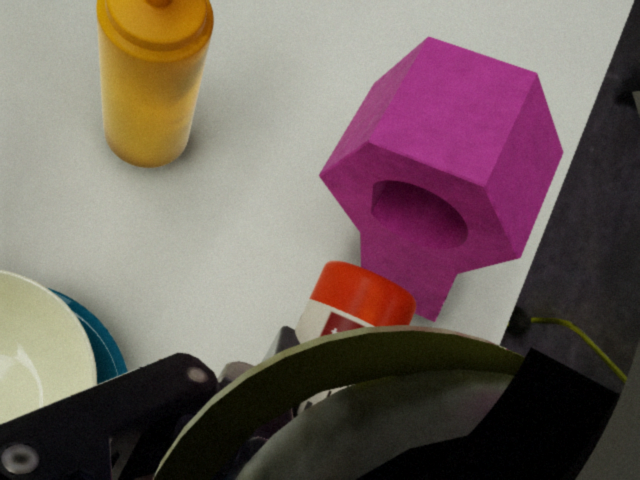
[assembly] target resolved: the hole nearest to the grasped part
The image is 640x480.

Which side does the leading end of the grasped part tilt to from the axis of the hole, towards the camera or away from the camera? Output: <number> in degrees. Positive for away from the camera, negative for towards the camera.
-13
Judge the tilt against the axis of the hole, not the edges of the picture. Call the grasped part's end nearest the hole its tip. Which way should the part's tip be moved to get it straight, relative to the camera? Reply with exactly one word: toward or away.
away
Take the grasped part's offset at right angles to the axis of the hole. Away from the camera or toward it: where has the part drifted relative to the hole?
Toward it
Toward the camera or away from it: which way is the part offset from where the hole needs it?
Toward
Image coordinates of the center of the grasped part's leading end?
(371, 278)
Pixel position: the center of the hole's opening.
(414, 216)
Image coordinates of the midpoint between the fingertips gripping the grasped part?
(326, 376)
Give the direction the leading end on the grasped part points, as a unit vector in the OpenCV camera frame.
[0.41, -0.89, 0.18]
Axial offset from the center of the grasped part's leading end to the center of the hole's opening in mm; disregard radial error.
28.6 mm
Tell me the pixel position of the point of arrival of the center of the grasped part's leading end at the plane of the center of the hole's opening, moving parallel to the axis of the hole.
(408, 208)
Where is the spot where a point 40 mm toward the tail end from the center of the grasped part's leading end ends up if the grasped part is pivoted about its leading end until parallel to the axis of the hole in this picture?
(314, 391)
